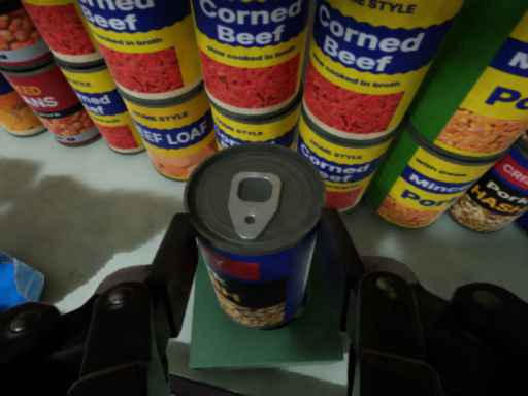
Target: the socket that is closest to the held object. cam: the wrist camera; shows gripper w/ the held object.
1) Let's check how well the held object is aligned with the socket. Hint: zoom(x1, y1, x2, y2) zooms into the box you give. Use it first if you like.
zoom(150, 160, 380, 390)
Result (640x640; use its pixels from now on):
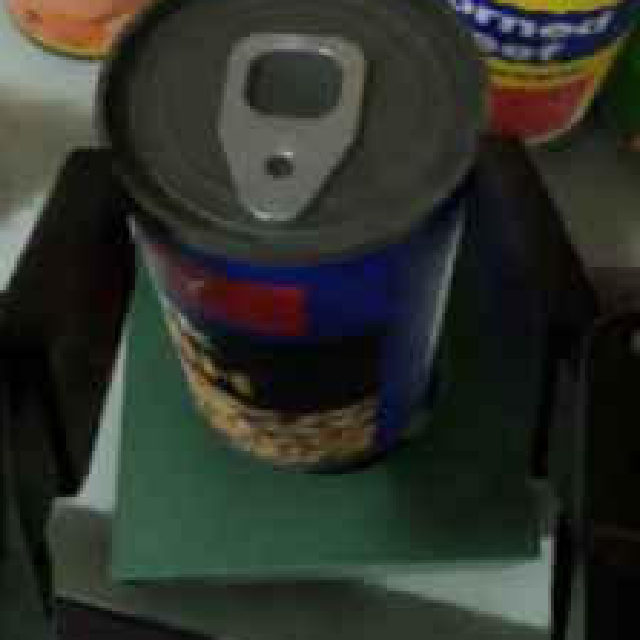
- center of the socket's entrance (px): [327, 341]

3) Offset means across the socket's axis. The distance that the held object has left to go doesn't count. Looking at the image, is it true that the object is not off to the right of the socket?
Yes

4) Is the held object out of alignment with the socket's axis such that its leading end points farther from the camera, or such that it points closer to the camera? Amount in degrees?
closer, 8°

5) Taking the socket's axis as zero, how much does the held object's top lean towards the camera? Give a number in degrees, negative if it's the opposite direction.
-8
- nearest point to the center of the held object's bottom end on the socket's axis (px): [327, 320]
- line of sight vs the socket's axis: 16°
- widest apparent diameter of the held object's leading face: 255 px
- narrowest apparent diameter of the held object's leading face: 241 px
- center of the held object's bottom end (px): [308, 339]

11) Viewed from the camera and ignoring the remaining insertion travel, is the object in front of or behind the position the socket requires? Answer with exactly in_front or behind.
in_front

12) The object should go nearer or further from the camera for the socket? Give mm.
Further, 3.7 mm.
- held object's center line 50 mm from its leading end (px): [300, 209]
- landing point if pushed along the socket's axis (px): [309, 358]
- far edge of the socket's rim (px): [322, 227]
